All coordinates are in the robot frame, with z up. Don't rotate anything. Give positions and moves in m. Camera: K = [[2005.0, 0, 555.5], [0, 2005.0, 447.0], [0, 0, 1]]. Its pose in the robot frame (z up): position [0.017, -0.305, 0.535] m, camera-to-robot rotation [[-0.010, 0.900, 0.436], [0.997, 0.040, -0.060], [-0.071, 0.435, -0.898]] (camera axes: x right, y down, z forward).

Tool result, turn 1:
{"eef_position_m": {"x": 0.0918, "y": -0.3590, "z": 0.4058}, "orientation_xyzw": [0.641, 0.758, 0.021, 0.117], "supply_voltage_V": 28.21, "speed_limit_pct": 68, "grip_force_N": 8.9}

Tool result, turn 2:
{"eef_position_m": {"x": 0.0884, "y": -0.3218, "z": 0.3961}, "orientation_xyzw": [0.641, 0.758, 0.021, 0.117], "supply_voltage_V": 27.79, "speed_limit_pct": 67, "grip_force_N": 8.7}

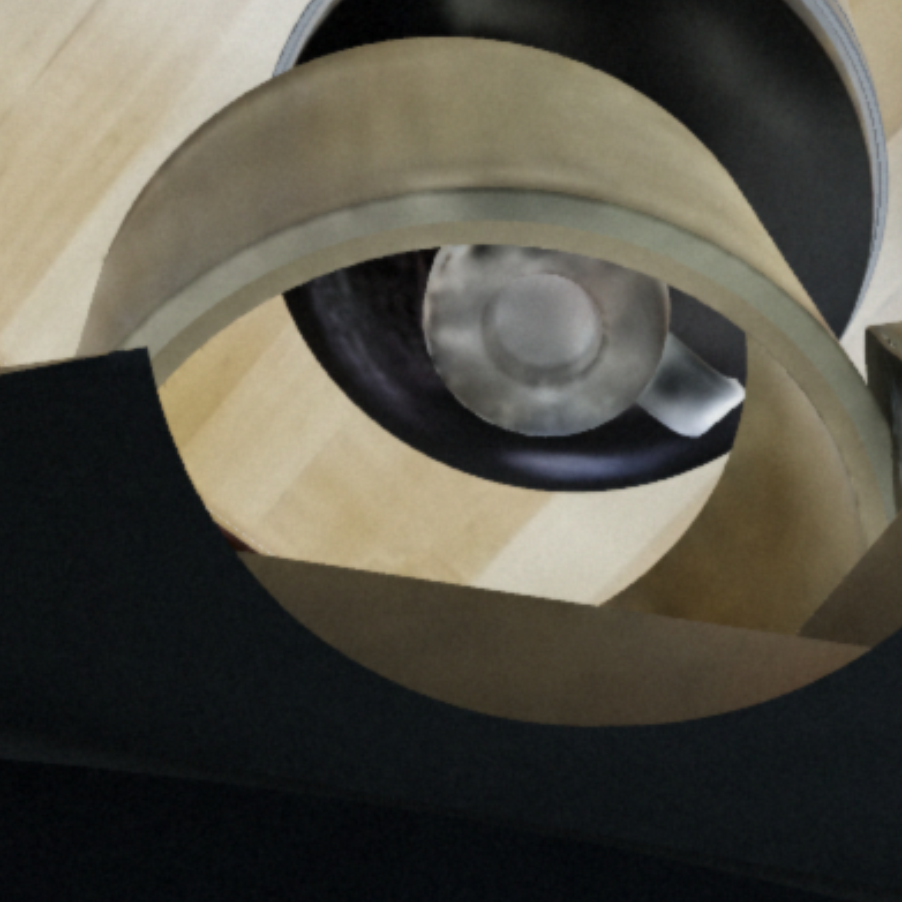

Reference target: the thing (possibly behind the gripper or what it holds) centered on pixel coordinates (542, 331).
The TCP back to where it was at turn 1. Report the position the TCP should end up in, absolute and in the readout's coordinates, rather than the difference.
{"x": 0.0918, "y": -0.3590, "z": 0.4058}
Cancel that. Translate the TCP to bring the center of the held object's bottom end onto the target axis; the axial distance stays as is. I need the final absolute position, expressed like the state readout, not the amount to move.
{"x": 0.0876, "y": -0.3135, "z": 0.3961}
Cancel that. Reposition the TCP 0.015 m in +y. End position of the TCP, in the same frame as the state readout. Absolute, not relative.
{"x": 0.0884, "y": -0.3068, "z": 0.3961}
